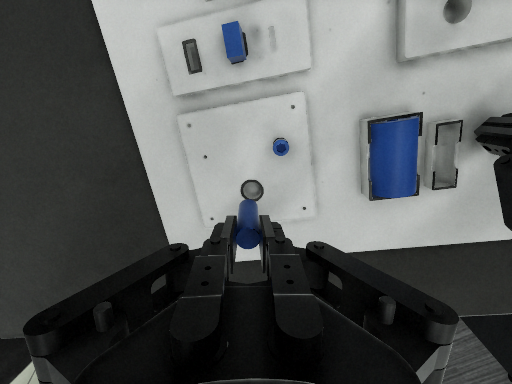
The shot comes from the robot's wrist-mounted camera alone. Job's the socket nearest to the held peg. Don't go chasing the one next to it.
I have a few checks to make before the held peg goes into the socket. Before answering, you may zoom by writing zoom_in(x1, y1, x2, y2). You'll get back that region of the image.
zoom_in(190, 150, 290, 250)
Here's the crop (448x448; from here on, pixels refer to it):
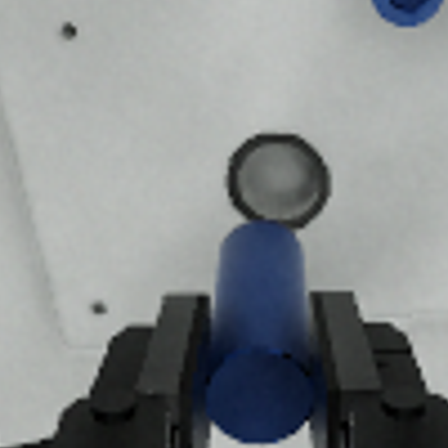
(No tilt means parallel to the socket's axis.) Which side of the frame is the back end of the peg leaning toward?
Right
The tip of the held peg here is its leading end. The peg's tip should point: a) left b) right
b
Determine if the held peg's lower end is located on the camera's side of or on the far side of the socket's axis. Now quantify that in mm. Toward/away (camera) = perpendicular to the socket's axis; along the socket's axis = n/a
6.5 mm to the far side
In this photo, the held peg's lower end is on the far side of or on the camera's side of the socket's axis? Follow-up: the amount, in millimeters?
6.5 mm to the far side
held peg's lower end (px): (261, 258)
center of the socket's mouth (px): (278, 183)
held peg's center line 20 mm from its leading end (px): (260, 305)
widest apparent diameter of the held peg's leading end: 86 px
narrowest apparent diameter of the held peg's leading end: 79 px
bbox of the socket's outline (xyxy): [237, 144, 319, 221]
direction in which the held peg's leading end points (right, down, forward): [-0.02, -0.33, 0.94]
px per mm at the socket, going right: 4.8
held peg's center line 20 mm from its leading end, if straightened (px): (245, 303)
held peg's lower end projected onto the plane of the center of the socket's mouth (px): (277, 213)
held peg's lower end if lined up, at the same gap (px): (262, 224)
